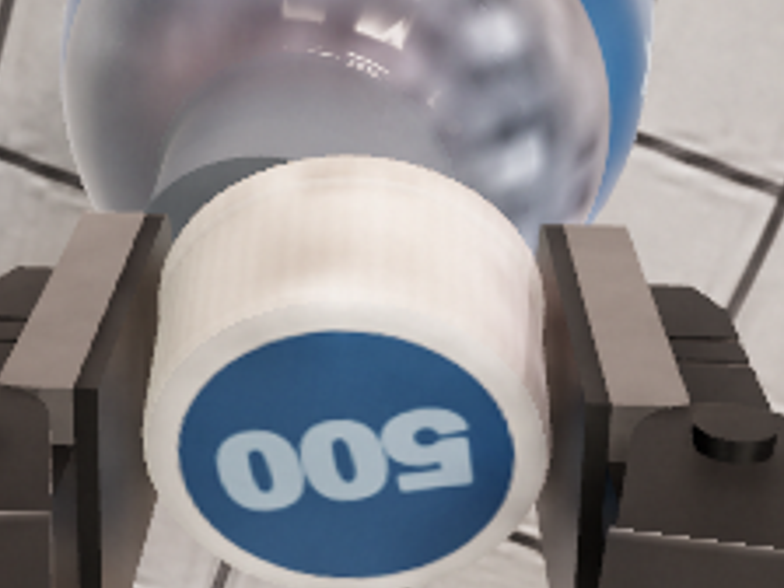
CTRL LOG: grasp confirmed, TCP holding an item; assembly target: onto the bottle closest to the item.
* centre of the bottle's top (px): [269, 290]
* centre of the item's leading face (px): [350, 313]
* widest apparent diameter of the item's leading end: 386 px
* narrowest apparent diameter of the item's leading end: 300 px
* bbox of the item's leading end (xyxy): [158, 155, 544, 454]
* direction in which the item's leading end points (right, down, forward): [0.04, -0.56, 0.82]
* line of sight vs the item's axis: 39 deg
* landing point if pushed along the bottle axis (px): [360, 277]
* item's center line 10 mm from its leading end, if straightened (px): [333, 377]

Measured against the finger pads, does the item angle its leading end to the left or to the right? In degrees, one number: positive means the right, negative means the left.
0

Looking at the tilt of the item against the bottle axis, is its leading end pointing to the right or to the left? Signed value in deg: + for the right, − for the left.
-9

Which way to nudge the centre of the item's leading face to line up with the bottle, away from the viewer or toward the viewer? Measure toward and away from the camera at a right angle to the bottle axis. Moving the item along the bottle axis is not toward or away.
away

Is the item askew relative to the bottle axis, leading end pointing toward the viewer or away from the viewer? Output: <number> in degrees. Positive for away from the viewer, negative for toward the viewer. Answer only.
-8

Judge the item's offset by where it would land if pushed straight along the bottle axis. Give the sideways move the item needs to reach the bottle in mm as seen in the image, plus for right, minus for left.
-6.9 mm

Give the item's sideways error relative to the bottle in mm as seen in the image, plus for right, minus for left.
+6.9 mm
